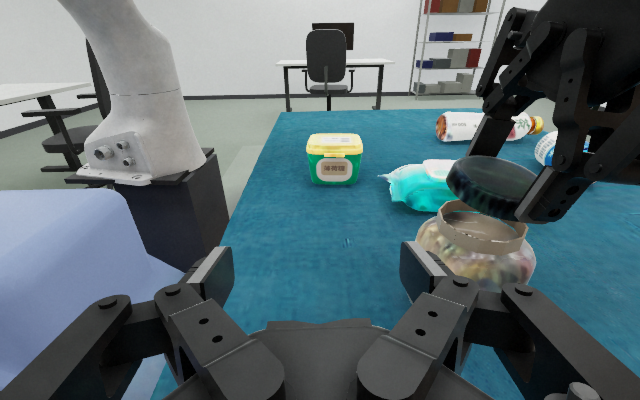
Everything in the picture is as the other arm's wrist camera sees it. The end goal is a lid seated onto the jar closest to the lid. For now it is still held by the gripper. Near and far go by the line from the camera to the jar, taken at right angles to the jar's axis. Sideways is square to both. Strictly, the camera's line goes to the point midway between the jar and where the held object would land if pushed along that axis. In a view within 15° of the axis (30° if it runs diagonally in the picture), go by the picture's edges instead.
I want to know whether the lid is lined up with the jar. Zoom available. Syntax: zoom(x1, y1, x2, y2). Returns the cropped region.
zoom(400, 100, 590, 290)
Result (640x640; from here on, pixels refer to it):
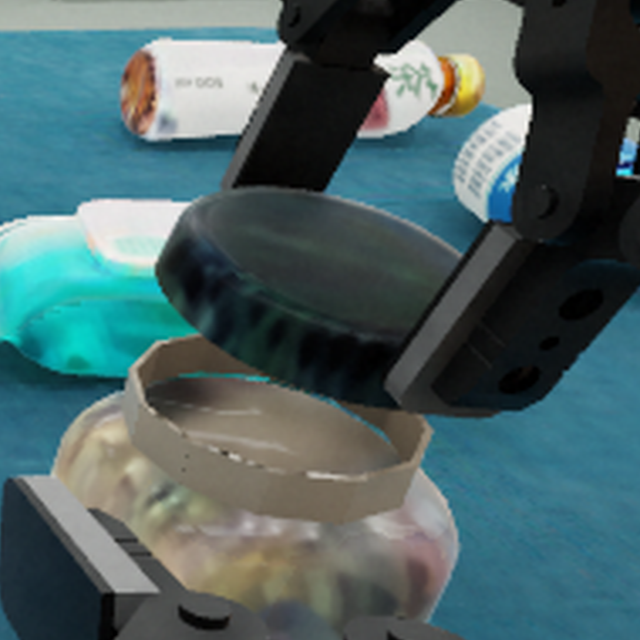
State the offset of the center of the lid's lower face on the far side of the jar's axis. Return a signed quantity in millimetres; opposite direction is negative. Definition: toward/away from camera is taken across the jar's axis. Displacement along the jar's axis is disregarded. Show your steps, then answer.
Bottom at (308, 310), jar at (273, 397)
Gap along the axis ≈ 19.6 mm
Pushed straight on, it lands at (285, 385)
Its miss has a component of 14.8 px further from the camera
Scale that way ≈ 2.08 px/mm
Offset = 14.8 / 2.08 = 7.1 mm
Answer: 7.1
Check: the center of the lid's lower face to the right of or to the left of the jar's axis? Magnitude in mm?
1.5 mm right
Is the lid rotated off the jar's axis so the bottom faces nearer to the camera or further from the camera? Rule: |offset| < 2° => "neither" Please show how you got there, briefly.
Bottom at (308, 310)
10 mm back along its center line: (331, 273)
If it were straight, that would be at (321, 269)
The difference has a component of 0.8 px nearer to the camera
At about 1.77 px/mm, that's 0.8 / 1.77 = 0.5 mm
Its rear end leans asin(0.5 / 10) = 3° that way, so its bottom points further from the camera
Answer: Further
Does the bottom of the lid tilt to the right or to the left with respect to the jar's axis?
Left
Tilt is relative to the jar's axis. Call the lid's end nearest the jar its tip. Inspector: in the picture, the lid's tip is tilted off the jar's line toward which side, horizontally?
Left
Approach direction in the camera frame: [0.01, 0.87, 0.49]
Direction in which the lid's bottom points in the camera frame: [-0.13, 0.78, 0.61]
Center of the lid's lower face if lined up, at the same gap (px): (297, 321)
